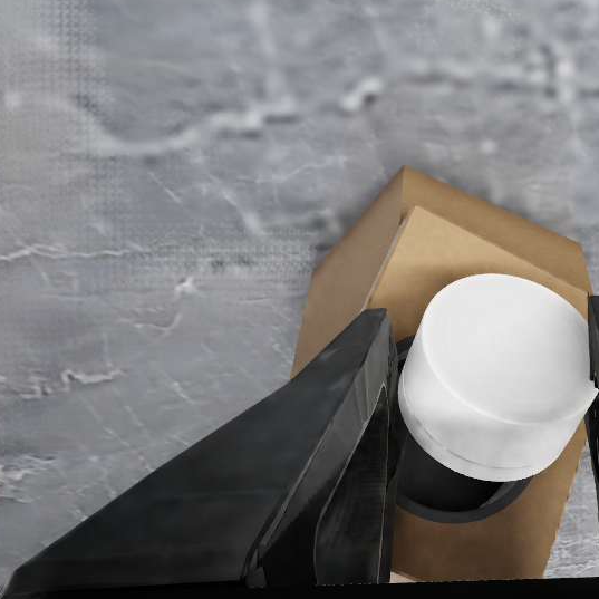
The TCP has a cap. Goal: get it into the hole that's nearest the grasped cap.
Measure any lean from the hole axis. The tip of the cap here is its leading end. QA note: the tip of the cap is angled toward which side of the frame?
Right

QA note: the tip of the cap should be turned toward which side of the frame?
Left

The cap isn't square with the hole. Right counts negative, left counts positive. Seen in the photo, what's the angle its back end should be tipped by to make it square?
-2°

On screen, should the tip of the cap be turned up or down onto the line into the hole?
up
